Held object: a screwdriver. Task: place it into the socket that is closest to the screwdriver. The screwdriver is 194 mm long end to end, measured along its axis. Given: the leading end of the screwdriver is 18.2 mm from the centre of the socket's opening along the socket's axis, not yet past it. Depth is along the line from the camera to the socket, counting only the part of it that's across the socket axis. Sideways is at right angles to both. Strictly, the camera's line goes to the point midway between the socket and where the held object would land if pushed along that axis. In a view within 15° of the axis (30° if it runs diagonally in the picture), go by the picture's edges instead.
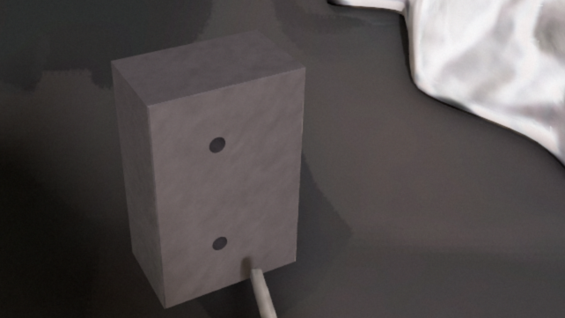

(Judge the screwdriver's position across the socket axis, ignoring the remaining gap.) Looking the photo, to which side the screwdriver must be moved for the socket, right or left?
Left
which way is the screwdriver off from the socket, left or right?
right
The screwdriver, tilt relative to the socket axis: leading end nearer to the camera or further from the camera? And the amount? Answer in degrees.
further, 8°
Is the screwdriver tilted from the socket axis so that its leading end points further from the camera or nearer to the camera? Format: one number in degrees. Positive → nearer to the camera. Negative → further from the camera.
-8
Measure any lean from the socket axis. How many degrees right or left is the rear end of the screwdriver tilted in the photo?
14° left.
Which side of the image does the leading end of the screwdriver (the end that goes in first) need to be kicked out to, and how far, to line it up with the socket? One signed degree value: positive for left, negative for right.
14°
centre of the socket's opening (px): (219, 243)
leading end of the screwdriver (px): (254, 270)
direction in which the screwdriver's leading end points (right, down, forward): [-0.18, -0.51, 0.84]
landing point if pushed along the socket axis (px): (230, 237)
